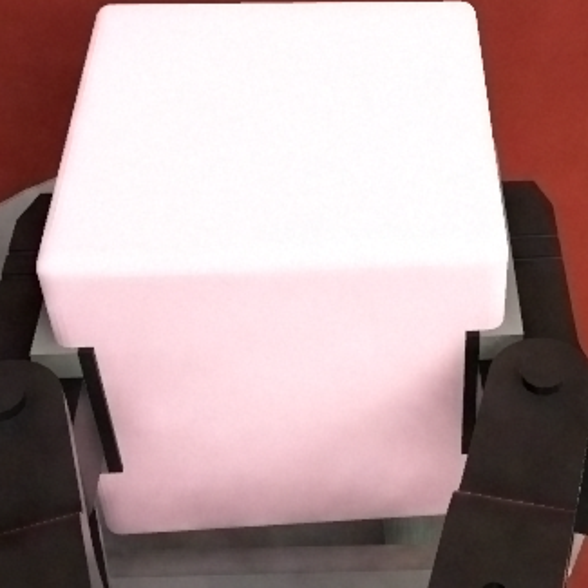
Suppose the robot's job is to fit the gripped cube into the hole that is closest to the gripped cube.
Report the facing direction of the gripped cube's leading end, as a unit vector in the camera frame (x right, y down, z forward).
[-0.07, 0.75, 0.66]

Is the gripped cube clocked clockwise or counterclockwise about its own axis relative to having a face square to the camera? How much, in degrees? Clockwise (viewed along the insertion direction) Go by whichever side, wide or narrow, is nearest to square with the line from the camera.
5° clockwise

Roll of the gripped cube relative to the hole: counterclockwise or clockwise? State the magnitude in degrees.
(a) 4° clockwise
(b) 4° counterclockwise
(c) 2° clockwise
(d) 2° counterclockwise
a

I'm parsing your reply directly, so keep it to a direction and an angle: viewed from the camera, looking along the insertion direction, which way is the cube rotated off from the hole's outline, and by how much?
clockwise 4°

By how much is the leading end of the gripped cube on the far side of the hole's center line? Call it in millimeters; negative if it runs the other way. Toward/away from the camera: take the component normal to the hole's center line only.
-3

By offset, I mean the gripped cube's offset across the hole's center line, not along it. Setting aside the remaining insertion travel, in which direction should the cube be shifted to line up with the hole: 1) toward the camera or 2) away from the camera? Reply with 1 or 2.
2

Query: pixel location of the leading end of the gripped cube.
(306, 382)

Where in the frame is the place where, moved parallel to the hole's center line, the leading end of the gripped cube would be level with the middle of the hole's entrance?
(296, 421)

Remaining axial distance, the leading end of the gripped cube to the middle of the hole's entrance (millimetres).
10 mm

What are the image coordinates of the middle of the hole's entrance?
(253, 396)

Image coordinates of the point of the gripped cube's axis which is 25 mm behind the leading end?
(296, 260)

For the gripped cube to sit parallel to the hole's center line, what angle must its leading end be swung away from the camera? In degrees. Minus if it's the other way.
1

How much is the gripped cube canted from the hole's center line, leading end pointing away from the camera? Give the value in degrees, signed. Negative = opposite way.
-1

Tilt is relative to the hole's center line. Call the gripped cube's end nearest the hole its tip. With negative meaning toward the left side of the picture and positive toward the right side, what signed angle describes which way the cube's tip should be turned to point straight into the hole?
-12°

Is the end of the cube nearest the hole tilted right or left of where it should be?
right
